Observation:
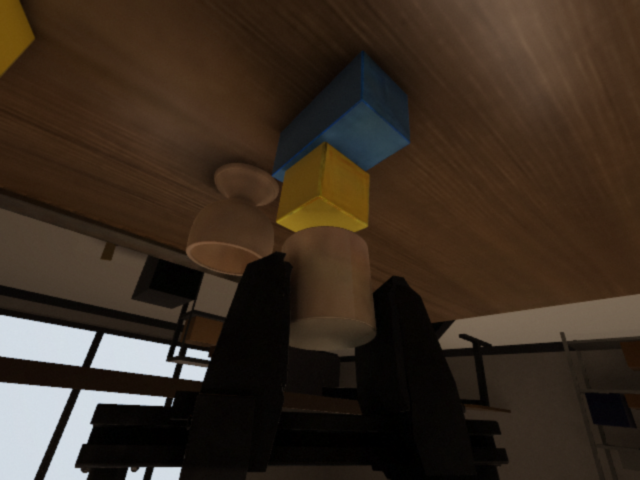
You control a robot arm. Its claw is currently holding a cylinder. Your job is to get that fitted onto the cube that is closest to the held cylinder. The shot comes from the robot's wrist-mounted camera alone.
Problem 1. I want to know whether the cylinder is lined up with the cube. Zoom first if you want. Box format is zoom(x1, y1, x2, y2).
zoom(190, 60, 510, 380)
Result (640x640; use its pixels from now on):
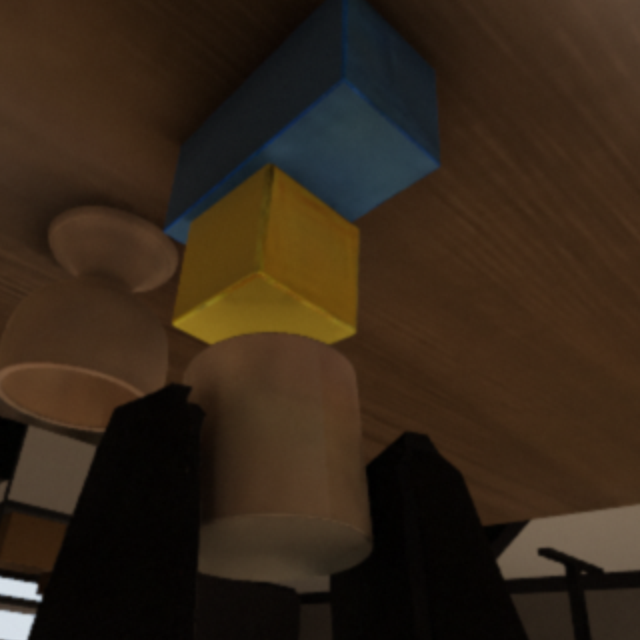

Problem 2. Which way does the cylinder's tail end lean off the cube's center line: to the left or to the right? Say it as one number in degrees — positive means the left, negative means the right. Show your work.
Leading end at (269, 383)
20 mm back along its center line: (271, 490)
If it were straight, that would be at (259, 495)
The difference has a component of 10.9 px to the right
At about 6.33 px/mm, that's 10.9 / 6.33 = 1.7 mm
Its tail end leans asin(1.7 / 20) = 5° that way, so its leading end points to the left
=> -5

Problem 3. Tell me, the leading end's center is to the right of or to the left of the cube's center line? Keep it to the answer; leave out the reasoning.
right

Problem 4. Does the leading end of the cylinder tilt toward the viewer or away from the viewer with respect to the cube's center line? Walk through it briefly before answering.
If it were straight, the cylinder would be seen about 64° from end-on
It's seen about 57° from end-on
Its tail end leans 64 - 57 = 7° toward the viewer, so its leading end points away from the viewer
=> away

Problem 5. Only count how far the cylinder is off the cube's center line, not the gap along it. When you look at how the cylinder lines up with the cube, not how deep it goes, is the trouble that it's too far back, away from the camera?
No

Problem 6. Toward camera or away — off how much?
17.2 mm toward the camera.
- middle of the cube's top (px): (262, 329)
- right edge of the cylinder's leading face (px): (354, 385)
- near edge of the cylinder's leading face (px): (274, 330)
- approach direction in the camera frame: [0.09, -0.88, 0.47]
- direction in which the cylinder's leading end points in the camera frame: [0.00, -0.82, 0.58]
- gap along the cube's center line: 21.0 mm
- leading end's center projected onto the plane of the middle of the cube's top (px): (278, 284)
